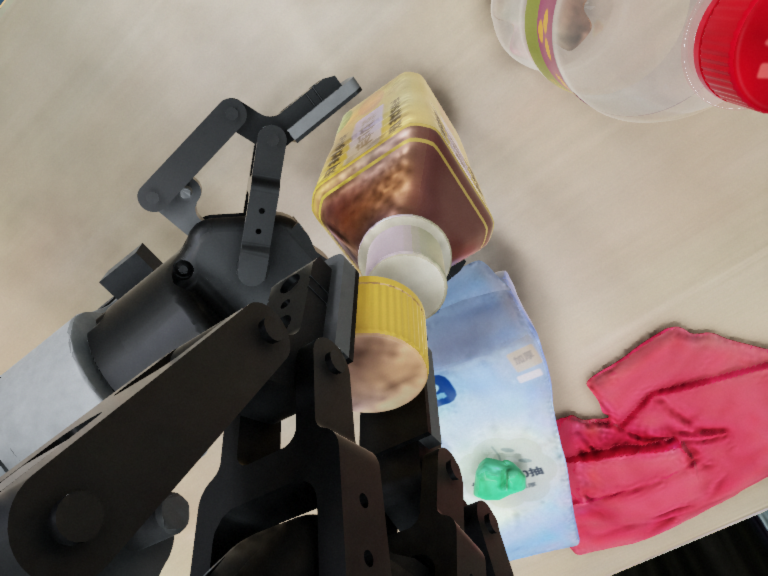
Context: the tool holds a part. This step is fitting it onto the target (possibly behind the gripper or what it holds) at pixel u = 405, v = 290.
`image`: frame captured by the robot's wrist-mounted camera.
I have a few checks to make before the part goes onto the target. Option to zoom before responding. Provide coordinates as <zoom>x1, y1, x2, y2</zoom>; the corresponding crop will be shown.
<zoom>260, 160, 500, 400</zoom>
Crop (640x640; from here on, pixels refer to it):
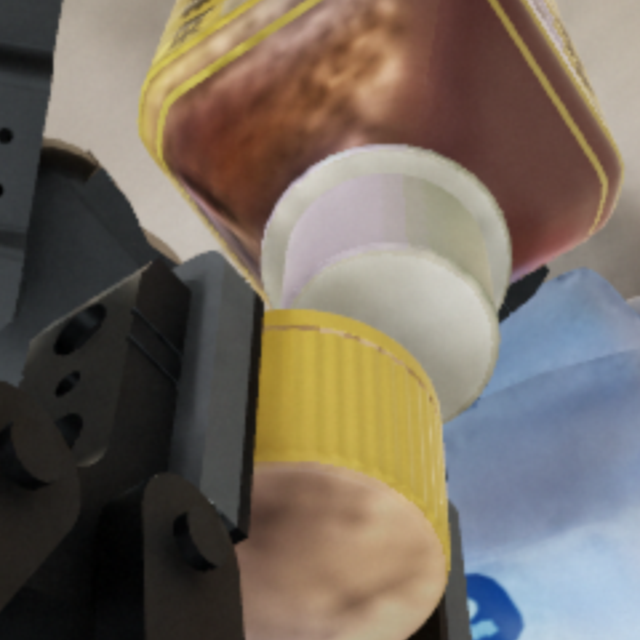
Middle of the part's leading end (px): [293, 424]
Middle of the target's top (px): [388, 347]
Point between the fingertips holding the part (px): [267, 456]
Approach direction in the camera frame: [0.02, -0.49, 0.87]
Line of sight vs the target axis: 29 degrees
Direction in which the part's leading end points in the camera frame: [0.00, -0.62, 0.78]
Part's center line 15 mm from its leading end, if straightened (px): [287, 504]
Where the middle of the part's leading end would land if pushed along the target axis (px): [297, 374]
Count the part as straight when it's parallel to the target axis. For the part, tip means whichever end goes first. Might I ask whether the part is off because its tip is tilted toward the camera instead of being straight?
Yes
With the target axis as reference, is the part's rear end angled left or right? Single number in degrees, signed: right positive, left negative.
1
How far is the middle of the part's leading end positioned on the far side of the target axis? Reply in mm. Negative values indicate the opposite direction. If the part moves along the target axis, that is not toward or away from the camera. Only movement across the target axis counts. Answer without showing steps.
3.8
